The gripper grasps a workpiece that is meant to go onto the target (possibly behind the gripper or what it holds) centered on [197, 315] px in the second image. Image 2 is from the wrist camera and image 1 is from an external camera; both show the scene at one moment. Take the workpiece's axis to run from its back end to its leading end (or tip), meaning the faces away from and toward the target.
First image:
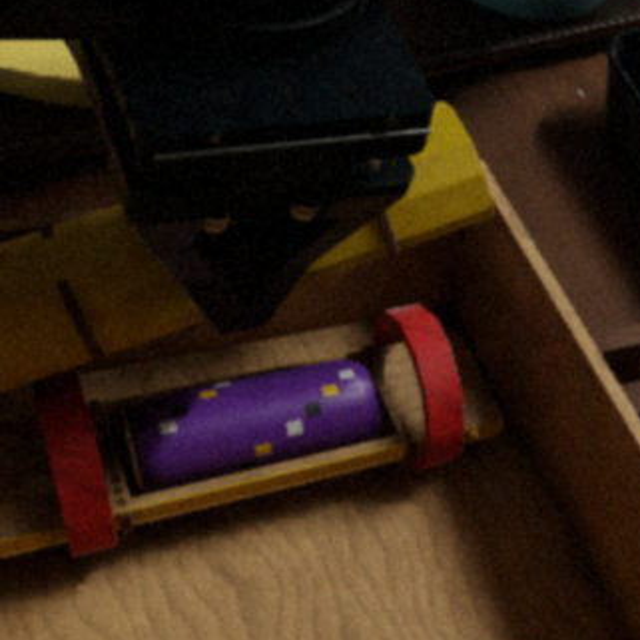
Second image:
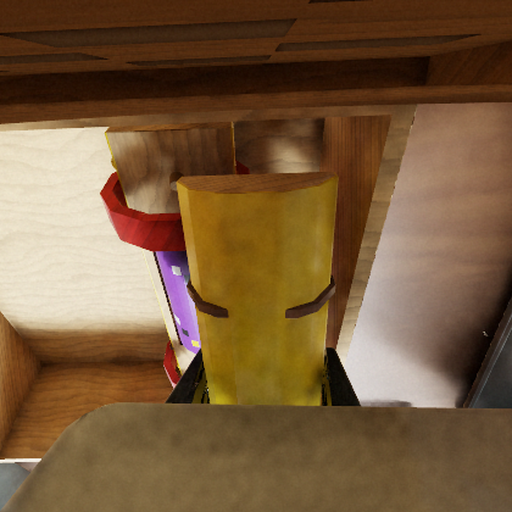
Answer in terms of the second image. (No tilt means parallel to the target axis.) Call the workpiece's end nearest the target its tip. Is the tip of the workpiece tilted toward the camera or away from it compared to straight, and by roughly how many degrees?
Away from the camera, 14°
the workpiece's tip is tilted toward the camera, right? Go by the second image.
no
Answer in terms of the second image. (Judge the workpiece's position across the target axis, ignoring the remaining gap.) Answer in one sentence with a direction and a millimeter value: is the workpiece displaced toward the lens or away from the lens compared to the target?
It is displaced 2 mm toward the lens.
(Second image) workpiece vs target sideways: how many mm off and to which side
28 mm, right
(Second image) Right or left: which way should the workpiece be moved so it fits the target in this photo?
left
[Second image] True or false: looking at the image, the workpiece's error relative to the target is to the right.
True
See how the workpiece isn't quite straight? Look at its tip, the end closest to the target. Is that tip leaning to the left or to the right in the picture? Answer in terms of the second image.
Right
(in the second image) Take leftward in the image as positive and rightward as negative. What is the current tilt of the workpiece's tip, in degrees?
-6°
